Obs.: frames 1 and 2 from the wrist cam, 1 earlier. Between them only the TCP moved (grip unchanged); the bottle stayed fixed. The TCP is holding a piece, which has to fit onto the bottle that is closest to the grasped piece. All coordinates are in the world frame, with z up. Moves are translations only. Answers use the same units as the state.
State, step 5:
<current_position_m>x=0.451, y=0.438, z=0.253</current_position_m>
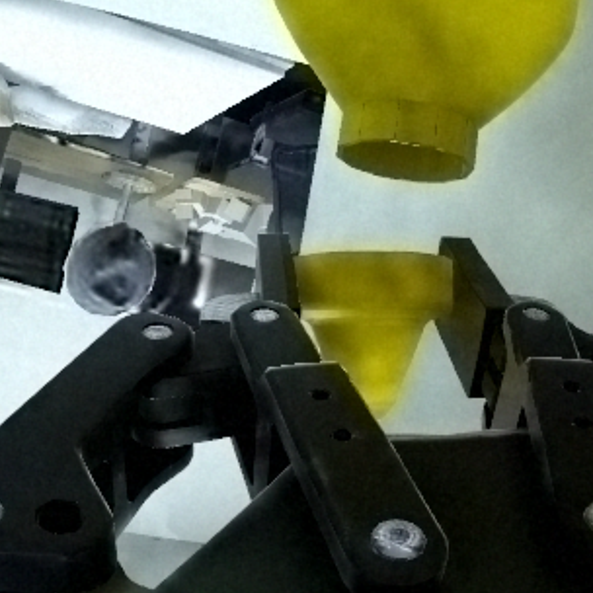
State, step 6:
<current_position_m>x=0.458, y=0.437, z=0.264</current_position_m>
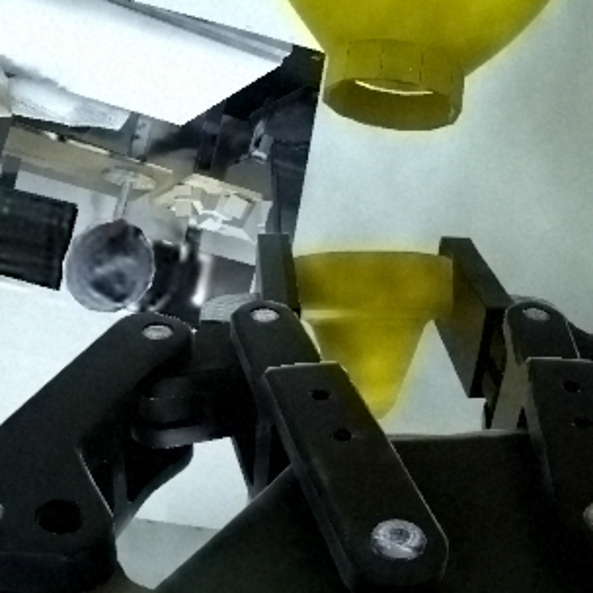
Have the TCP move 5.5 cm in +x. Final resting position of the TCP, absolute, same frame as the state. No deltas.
x=0.513, y=0.437, z=0.264
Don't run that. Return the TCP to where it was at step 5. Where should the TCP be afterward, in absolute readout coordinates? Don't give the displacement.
x=0.451, y=0.438, z=0.253
